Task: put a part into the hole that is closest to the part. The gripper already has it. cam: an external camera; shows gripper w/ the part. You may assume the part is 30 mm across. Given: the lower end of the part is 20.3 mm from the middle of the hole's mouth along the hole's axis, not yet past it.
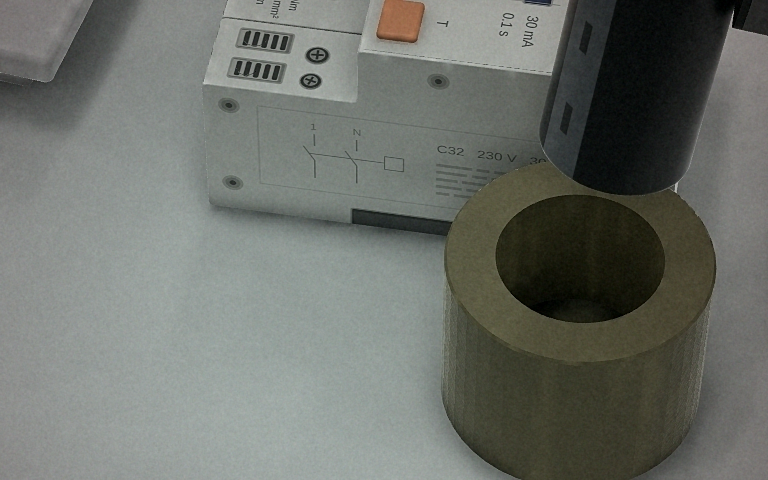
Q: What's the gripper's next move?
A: Tilt the part's back end 7 deg left and 9 deg to the near side, pivoting on its bottom. Move the part 4.7 mm left and 10.9 mm to the near side. Then guide it straight in.
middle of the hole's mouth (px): (580,257)
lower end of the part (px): (613,148)
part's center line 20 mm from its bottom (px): (634,67)
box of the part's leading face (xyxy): [538, 99, 689, 199]
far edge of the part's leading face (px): (616,101)
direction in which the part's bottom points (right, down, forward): [-0.15, 0.75, 0.65]
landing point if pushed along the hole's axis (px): (607,218)
